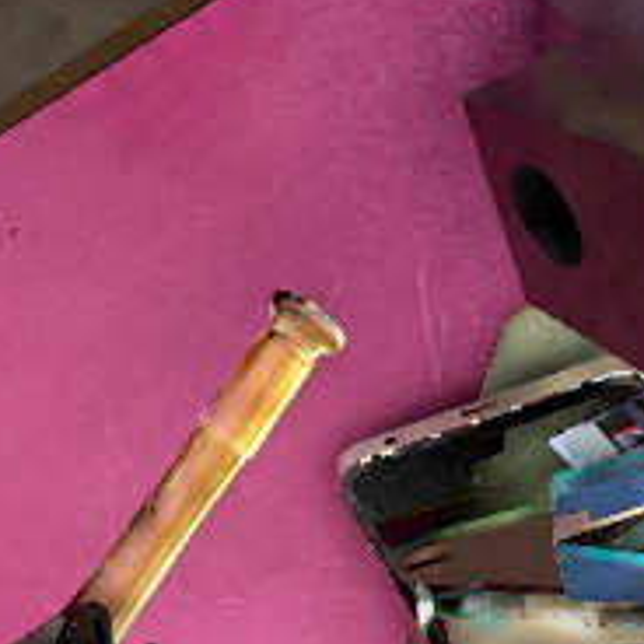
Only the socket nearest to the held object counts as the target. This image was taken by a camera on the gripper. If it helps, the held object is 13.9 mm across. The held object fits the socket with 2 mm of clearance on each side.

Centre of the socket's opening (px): (545, 215)
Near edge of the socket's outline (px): (568, 204)
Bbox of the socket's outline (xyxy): [510, 163, 583, 268]
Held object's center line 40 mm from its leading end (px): (149, 544)
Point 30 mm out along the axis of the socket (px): (374, 304)
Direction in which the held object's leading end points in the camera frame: [0.56, -0.70, 0.43]
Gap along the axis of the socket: 36.4 mm
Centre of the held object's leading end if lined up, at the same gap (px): (335, 325)
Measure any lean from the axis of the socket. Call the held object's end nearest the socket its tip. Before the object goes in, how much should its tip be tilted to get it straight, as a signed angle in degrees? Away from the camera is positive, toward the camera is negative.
-8°
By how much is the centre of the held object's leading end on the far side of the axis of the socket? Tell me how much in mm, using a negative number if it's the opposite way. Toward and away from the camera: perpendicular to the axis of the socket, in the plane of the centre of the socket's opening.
11.8
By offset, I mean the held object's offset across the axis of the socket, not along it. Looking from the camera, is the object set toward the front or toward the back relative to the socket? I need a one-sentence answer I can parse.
It is set toward the back.
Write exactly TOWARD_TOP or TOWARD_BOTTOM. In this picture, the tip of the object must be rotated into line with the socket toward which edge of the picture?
TOWARD_BOTTOM
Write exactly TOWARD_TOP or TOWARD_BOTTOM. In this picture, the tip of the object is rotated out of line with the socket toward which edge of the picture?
TOWARD_TOP
